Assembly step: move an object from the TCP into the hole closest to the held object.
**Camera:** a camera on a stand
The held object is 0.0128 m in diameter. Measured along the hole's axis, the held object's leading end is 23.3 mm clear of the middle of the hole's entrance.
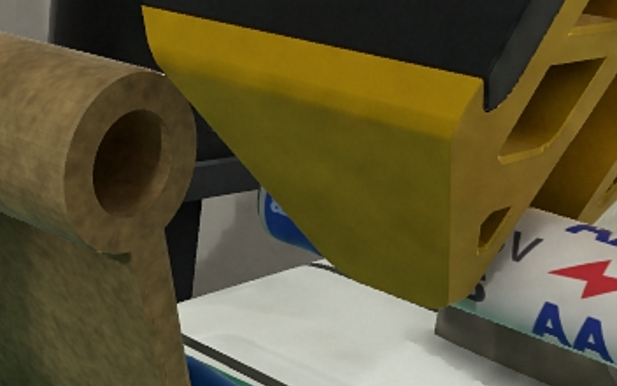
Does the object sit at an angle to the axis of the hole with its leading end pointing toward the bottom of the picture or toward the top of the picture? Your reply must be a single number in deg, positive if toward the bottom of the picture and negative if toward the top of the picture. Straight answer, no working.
-1

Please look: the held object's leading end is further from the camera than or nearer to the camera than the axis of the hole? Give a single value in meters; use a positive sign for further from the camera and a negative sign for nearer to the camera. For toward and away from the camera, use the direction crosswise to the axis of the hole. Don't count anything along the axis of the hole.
0.0026

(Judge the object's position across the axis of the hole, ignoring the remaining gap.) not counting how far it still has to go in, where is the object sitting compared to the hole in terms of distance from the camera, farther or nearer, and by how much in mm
farther, 2.6 mm

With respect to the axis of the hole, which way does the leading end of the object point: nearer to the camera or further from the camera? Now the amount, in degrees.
0°
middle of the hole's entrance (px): [133, 164]
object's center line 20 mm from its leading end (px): [423, 234]
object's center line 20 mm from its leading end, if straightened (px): [424, 231]
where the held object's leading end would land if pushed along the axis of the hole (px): [152, 146]
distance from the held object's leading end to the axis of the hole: 0.0041 m
